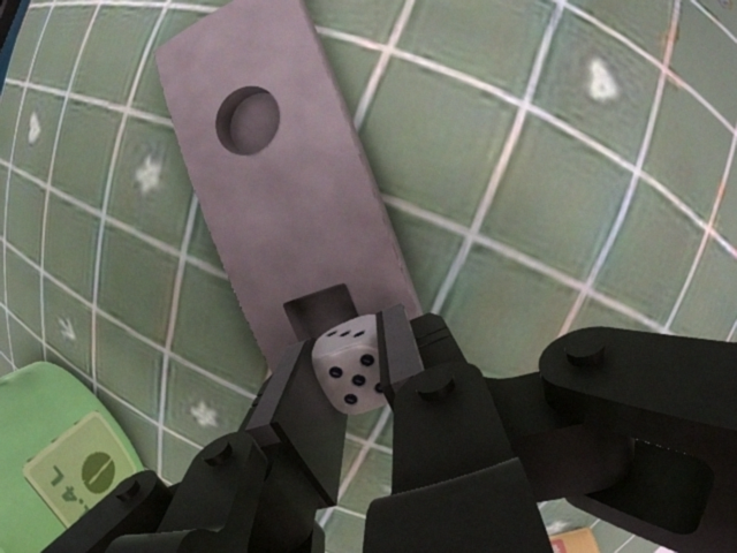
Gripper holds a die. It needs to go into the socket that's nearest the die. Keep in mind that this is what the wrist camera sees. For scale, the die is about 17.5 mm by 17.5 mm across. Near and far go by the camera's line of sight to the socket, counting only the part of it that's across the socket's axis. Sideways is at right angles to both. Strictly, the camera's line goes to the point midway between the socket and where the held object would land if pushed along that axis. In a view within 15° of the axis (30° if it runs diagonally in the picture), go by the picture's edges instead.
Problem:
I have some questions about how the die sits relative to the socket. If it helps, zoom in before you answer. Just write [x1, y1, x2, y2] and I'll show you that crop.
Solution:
[270, 170, 530, 430]
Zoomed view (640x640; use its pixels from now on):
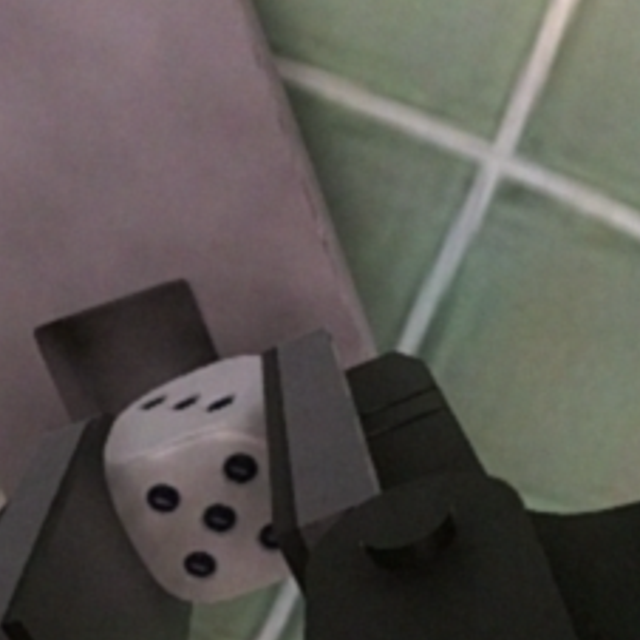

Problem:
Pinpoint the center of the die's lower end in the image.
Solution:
(225, 439)

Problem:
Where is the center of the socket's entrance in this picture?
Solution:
(138, 381)

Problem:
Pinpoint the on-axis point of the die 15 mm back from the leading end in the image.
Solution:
(220, 506)

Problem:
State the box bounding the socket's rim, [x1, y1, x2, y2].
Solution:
[30, 275, 249, 476]

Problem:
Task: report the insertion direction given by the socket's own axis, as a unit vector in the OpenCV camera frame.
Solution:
[0.11, -0.25, 0.96]

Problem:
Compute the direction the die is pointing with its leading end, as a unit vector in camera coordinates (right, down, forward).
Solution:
[0.01, -0.23, 0.97]

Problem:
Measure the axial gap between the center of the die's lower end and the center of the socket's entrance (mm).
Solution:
19 mm

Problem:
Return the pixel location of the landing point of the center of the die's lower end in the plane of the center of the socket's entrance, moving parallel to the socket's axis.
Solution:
(244, 376)

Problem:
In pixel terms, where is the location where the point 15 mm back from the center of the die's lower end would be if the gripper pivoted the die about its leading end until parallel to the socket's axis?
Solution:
(203, 509)

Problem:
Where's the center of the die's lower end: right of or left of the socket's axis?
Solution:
right

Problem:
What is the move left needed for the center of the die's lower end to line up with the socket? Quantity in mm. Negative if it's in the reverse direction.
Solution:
12

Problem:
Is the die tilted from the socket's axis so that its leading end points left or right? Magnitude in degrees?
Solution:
left, 5°

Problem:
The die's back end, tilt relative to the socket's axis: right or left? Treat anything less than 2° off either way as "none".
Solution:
right

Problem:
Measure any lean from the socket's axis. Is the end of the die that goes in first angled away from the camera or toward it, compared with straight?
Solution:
away

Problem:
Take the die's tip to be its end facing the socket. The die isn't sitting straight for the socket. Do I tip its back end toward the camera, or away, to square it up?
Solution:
Away

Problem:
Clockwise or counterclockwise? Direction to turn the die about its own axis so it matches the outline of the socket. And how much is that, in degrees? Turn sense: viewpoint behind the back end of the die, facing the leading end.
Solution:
clockwise, 4°

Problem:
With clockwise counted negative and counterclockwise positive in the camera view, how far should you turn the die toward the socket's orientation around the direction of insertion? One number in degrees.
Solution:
-4°

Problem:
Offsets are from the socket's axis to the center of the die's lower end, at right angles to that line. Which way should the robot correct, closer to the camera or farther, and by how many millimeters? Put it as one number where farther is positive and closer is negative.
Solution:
+7 mm
